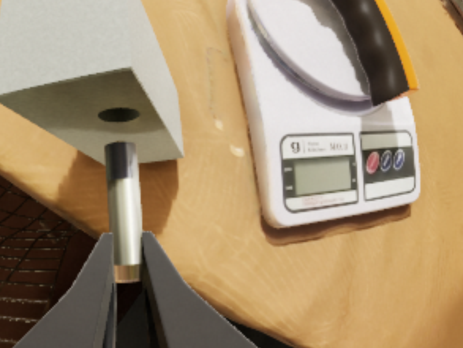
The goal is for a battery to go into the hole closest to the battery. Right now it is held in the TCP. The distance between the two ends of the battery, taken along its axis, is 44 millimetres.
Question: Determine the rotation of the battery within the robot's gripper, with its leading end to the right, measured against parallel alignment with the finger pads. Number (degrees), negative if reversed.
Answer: -1.4
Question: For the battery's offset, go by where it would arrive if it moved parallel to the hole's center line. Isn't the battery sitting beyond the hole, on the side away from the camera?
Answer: No
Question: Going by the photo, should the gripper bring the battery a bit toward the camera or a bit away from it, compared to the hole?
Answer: A bit away from the camera, 2.8 mm.
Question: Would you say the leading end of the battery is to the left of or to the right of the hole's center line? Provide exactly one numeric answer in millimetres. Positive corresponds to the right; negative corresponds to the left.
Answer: 0.0
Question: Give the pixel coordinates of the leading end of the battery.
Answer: (120,141)
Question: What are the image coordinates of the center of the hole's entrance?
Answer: (118,115)
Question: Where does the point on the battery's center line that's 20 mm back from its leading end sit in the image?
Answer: (124,203)
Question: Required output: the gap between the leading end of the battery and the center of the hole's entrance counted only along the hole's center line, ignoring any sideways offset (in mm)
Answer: 10.1
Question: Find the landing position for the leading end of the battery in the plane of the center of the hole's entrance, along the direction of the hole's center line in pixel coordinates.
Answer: (118,112)
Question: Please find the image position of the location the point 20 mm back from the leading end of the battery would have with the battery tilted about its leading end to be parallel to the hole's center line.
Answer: (123,203)
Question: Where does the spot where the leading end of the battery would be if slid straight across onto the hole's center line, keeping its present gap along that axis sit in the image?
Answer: (120,143)
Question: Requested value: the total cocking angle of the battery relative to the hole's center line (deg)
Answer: 2.2
